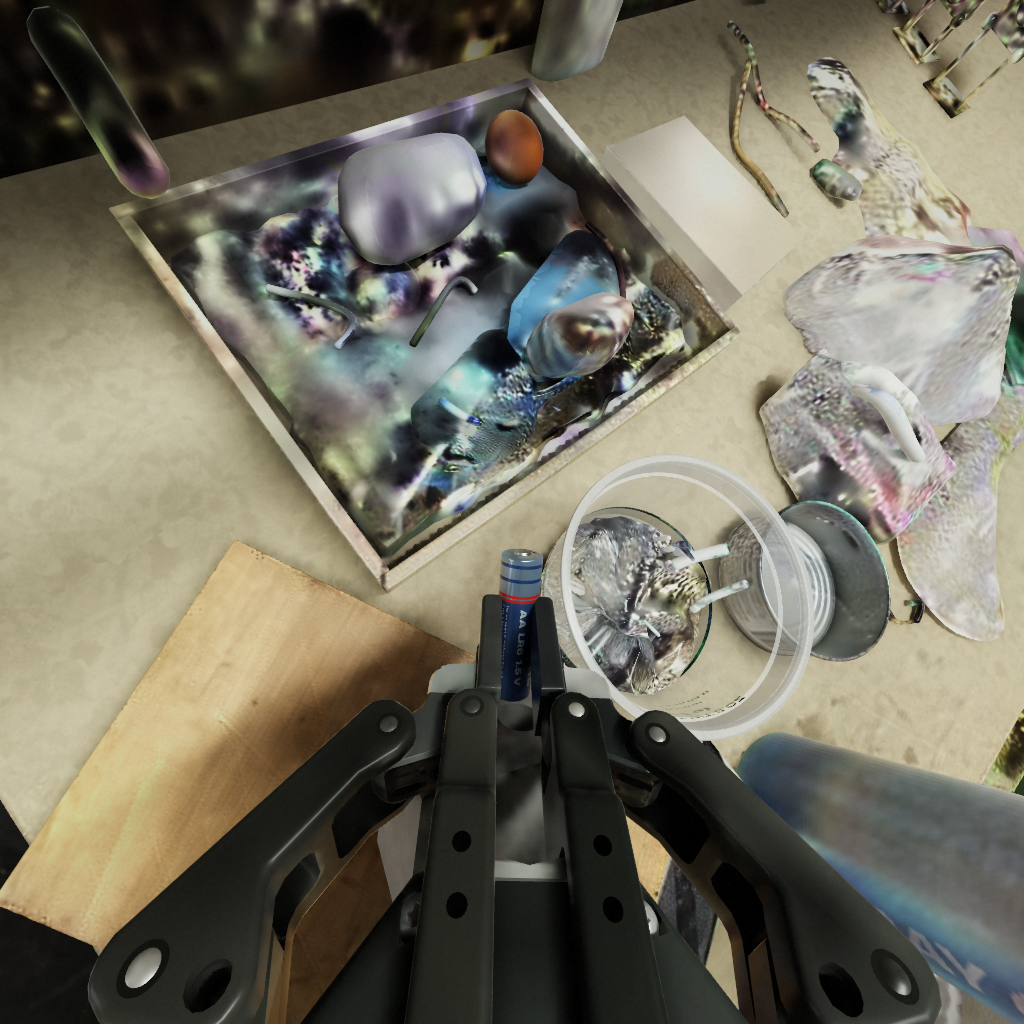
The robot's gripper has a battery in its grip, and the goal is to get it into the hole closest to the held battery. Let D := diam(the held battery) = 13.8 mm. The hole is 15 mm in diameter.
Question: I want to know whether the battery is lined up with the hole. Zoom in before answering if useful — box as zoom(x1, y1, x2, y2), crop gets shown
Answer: zoom(410, 520, 650, 760)
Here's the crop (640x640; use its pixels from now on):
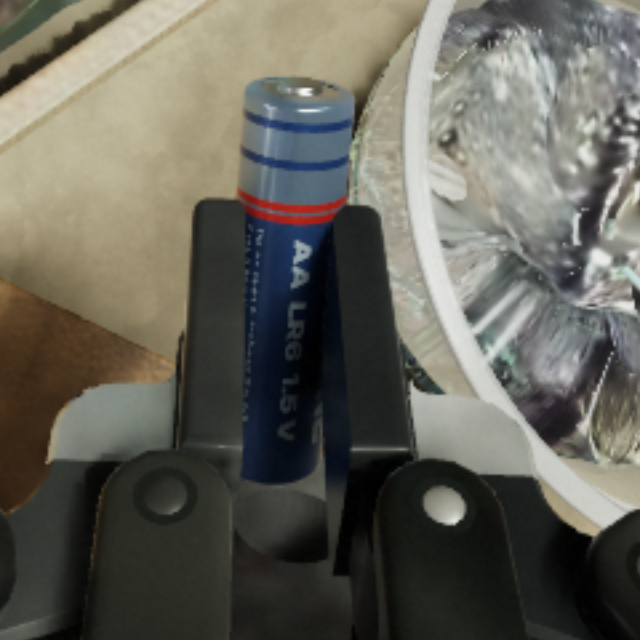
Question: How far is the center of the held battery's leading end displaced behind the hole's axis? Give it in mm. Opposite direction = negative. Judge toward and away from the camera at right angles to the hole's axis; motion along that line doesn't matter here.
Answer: 2
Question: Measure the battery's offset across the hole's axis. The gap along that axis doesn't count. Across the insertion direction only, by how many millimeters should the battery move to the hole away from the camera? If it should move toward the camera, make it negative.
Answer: -2 mm
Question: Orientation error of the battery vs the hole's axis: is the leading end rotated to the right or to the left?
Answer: right
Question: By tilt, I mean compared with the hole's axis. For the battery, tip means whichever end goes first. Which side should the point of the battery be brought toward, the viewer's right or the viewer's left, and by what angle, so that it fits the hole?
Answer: The viewer's left, 3.6°
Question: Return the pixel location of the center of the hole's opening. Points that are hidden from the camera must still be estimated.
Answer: (290, 524)
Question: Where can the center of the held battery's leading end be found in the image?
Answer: (268, 456)
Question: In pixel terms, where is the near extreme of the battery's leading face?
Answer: (262, 486)
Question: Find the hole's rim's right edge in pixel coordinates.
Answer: (348, 535)
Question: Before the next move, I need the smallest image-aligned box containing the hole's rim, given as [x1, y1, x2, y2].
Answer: [233, 488, 348, 563]
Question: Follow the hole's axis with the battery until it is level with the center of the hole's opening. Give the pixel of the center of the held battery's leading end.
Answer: (259, 509)
